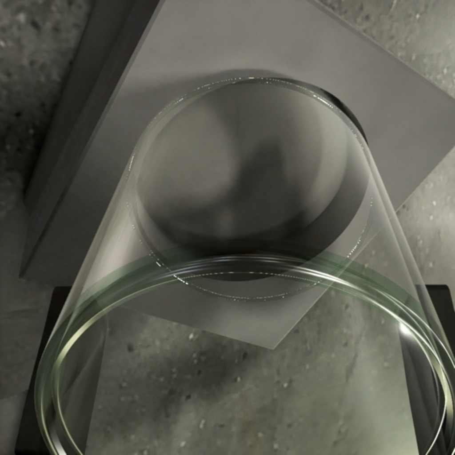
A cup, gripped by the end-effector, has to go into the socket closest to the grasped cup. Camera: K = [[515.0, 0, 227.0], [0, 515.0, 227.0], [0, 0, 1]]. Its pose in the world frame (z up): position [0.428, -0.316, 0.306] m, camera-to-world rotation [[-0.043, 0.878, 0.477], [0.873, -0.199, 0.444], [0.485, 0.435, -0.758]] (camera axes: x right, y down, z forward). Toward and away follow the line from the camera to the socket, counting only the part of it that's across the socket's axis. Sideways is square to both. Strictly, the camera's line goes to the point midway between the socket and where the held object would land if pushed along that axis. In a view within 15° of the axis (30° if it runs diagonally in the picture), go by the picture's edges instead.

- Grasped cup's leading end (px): (250, 201)
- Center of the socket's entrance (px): (256, 193)
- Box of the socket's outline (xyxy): [136, 77, 370, 280]
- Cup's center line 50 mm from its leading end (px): (247, 295)
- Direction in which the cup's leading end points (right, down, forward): [0.05, -0.50, 0.86]
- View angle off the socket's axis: 36.3°
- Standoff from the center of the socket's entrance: 13.7 mm
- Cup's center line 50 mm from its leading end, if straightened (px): (294, 311)
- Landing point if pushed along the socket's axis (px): (241, 179)
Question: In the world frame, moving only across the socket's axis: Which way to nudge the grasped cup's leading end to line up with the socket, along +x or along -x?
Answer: +x
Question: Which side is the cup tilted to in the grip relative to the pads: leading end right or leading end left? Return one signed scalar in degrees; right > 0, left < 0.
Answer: -0.9
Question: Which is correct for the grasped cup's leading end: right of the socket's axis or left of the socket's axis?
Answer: Left
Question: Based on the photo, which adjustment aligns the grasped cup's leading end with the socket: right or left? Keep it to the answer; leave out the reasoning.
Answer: Right
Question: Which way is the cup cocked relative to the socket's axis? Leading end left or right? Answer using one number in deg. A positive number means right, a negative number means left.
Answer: 10.3
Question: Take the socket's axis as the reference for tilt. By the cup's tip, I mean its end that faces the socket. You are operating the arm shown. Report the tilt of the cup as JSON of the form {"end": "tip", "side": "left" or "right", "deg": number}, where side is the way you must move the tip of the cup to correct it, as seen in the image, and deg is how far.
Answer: {"end": "tip", "side": "left", "deg": 10.3}
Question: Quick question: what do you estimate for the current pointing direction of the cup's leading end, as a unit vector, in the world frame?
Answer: [-0.03, 0.53, -0.85]
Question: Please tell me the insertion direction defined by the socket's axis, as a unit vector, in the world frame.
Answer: [-0.14, 0.30, -0.94]
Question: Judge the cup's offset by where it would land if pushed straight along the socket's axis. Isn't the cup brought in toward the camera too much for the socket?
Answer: Yes
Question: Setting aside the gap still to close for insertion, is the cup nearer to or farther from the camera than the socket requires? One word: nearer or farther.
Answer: nearer
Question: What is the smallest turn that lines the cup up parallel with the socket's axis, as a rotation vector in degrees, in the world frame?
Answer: [-14, 5, 4]
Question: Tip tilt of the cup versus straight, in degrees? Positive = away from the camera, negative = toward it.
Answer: +11.5°
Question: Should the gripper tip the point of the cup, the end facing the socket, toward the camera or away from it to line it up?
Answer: Toward the camera
